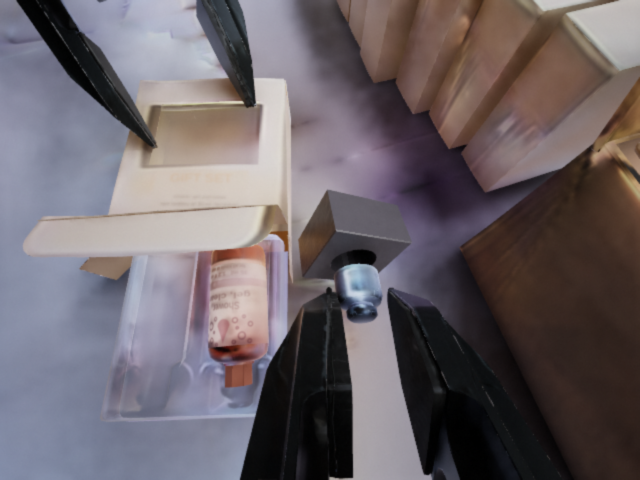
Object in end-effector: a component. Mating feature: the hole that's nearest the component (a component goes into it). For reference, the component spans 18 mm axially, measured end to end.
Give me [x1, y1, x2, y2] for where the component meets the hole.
[310, 240, 430, 360]
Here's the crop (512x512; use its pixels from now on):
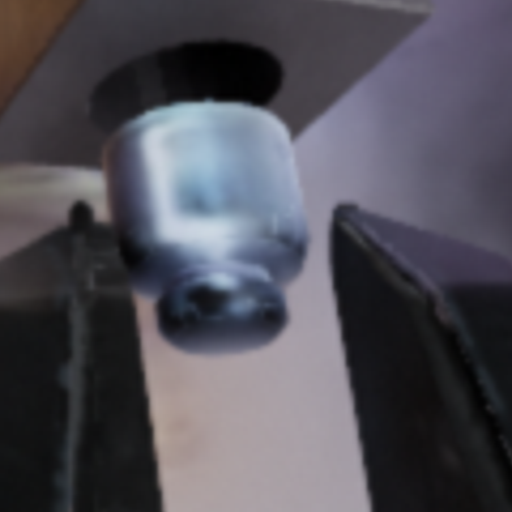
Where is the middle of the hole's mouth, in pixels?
(185, 94)
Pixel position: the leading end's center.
(194, 148)
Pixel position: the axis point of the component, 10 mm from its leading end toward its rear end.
(210, 247)
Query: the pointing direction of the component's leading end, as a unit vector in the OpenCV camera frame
[-0.06, -0.79, 0.61]
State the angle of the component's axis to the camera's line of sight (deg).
61
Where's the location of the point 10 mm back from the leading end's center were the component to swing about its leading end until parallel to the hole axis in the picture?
(218, 247)
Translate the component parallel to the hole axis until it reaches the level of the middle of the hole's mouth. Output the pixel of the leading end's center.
(181, 90)
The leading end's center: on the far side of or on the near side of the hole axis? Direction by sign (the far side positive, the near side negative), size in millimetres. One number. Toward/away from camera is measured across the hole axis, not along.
-0.9
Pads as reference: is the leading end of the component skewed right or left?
left
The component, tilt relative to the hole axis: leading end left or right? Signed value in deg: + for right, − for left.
4
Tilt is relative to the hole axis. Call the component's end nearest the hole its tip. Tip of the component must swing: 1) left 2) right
1
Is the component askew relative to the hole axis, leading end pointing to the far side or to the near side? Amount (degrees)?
3 degrees to the far side
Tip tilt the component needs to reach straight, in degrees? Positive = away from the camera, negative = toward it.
-3°
